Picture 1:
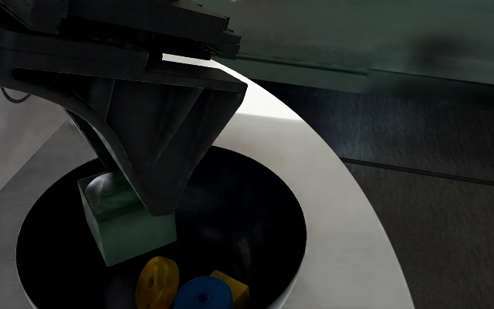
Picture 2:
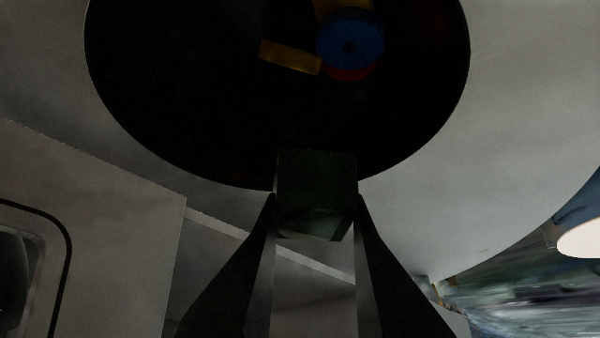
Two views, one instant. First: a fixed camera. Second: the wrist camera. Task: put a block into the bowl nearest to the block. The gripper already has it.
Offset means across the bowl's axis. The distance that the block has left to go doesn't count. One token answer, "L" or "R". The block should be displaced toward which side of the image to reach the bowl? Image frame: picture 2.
L

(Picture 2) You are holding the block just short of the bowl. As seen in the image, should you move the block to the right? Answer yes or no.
No

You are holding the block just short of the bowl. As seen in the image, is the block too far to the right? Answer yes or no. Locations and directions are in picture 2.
Yes

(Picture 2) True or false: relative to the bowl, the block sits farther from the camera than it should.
True

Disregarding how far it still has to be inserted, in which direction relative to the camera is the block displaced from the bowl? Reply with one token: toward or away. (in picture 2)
away

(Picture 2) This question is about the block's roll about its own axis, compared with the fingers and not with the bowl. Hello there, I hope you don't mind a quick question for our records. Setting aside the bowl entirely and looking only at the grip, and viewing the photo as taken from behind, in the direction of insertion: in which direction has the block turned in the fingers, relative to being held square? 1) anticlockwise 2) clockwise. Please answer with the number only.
2

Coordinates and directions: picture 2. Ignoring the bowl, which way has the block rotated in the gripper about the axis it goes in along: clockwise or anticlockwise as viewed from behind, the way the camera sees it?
clockwise

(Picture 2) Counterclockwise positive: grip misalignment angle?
-10°
